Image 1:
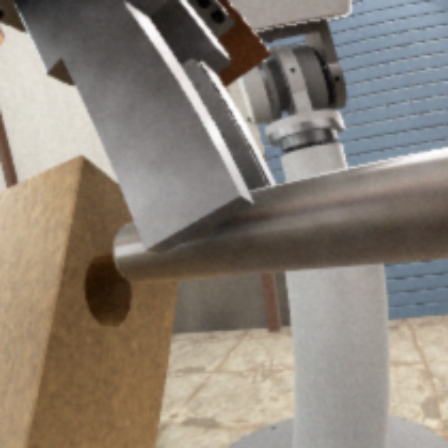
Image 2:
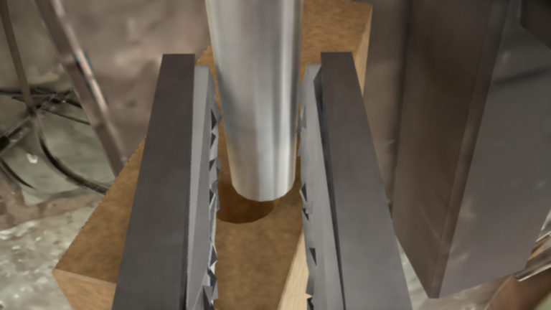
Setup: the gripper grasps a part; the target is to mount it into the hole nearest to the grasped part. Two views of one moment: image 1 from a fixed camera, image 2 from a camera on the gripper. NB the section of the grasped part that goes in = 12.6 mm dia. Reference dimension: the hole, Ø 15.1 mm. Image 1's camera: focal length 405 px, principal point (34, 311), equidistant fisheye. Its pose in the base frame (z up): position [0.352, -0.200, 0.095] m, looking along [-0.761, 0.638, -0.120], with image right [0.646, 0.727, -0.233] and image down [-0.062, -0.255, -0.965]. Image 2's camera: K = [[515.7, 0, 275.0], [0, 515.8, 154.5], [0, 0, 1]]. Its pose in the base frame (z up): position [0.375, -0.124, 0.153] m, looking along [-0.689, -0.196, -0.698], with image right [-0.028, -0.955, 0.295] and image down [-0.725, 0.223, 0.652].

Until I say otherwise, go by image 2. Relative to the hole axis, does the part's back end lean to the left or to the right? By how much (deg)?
Right, 1°

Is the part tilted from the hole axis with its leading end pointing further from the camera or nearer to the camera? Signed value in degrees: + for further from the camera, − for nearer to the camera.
0

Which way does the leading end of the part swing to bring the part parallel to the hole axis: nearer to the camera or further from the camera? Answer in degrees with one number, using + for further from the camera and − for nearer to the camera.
0

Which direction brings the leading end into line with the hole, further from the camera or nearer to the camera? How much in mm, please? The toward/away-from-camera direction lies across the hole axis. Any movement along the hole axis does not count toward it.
Further, 5.7 mm

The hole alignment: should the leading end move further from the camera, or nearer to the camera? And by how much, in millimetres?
Further, 5.7 mm

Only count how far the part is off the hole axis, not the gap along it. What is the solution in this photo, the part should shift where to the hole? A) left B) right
A

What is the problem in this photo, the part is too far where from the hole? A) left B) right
B
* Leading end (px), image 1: (127, 255)
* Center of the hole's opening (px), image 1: (109, 290)
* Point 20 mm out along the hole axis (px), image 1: (197, 279)
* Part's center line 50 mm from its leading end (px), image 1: (417, 208)
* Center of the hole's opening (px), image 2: (241, 193)
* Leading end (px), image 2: (263, 183)
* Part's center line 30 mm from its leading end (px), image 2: (256, 34)
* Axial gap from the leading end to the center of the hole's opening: 8.3 mm
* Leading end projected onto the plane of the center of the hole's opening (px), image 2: (265, 213)
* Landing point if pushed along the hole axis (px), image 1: (93, 262)

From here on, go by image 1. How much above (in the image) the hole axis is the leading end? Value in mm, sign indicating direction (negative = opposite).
6.1

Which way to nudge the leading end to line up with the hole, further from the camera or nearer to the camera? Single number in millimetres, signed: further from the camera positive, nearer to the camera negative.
3.6

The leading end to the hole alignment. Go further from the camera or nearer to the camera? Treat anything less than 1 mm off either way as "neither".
Further
